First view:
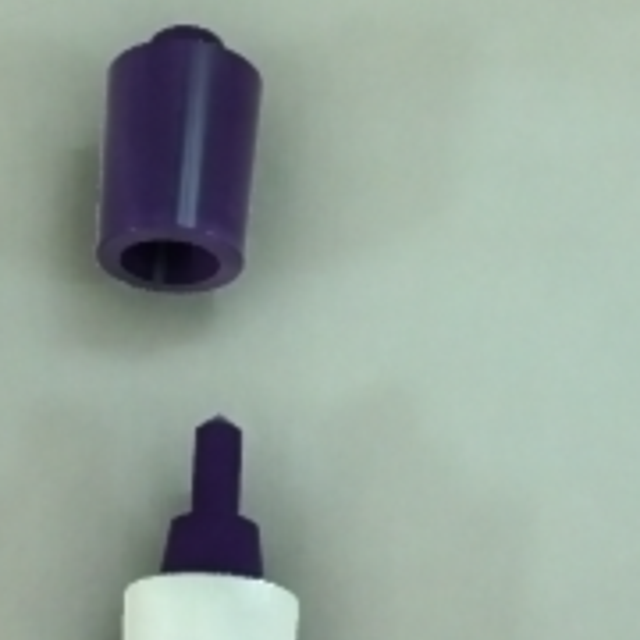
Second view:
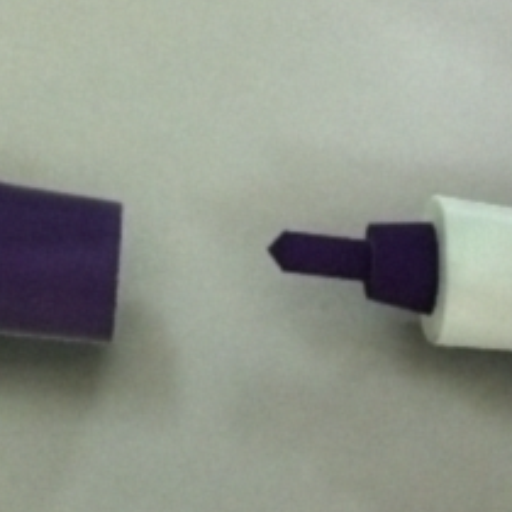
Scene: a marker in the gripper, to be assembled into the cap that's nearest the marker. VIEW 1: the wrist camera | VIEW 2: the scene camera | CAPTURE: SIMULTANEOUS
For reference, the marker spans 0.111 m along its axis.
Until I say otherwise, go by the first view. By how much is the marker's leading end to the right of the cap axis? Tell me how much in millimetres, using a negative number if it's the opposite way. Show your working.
Leading end at [219, 413], cap at [169, 263]
Gap along the axis ≈ 17.3 mm
Pushed straight in, it lands at [228, 264]
Its miss has a component of 59.3 px right
Scale that way ≈ 9.06 px/mm
Offset = 59.3 / 9.06 = 6.5 mm
Answer: 6.5

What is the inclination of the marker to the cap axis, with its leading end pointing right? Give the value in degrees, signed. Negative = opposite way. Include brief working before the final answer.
Leading end at [219, 413]
20 mm back along its center line: [210, 605]
If it were straight, that would be at [207, 604]
The difference has a component of 3.0 px right
At about 10.18 px/mm, that's 3.0 / 10.18 = 0.3 mm
Its tail end leans asin(0.3 / 20) = 1° that way, so its leading end points left
Answer: -1
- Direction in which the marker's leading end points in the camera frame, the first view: [0.07, -0.87, 0.49]
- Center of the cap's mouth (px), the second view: [119, 272]
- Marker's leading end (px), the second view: [266, 248]
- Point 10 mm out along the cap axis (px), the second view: [203, 283]
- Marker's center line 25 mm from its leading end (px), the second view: [483, 274]
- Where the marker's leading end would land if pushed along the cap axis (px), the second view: [122, 230]
